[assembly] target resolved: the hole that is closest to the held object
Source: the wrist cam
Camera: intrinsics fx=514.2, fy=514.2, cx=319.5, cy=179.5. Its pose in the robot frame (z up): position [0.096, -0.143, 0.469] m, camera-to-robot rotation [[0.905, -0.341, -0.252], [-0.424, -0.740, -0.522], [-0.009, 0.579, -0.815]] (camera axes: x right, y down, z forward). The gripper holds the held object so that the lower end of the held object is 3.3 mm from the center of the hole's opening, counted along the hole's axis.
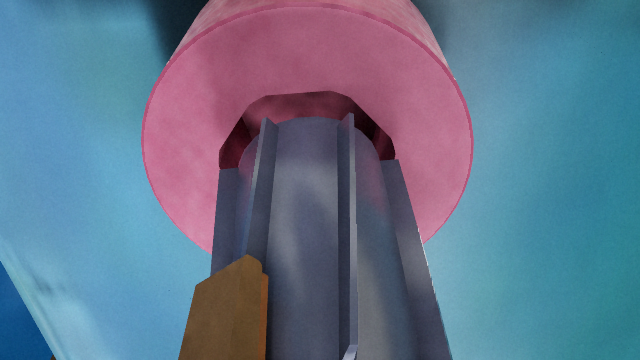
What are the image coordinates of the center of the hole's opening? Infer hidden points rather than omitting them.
(307, 168)

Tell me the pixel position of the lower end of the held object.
(309, 173)

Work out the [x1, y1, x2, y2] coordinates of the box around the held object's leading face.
[238, 116, 379, 221]

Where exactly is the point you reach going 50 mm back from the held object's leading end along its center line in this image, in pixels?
(324, 334)

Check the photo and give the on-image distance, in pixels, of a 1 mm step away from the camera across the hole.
2.9

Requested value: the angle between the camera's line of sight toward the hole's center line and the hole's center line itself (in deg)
34 degrees

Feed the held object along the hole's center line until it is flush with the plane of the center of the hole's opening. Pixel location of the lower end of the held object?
(309, 167)

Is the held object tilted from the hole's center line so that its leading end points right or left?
left

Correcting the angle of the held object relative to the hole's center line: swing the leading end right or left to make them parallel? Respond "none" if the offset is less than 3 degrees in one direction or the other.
right

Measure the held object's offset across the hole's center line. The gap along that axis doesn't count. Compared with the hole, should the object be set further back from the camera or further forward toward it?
Further back

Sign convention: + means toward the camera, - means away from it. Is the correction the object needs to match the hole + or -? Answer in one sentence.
The correction is -.

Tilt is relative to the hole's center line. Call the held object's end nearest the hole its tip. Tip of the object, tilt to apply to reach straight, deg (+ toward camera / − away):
-8°

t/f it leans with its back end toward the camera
false

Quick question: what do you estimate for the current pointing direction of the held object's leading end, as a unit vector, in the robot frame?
[-0.02, 0.17, -0.99]

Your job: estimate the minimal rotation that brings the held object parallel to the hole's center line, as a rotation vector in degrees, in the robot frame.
[-10, -1, 0]

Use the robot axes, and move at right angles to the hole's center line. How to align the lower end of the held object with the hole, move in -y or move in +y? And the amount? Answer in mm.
-y, 0.3 mm

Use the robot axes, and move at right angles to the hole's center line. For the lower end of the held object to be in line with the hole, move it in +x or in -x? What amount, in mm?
-x, 0.9 mm

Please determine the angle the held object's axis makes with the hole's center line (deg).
10 degrees
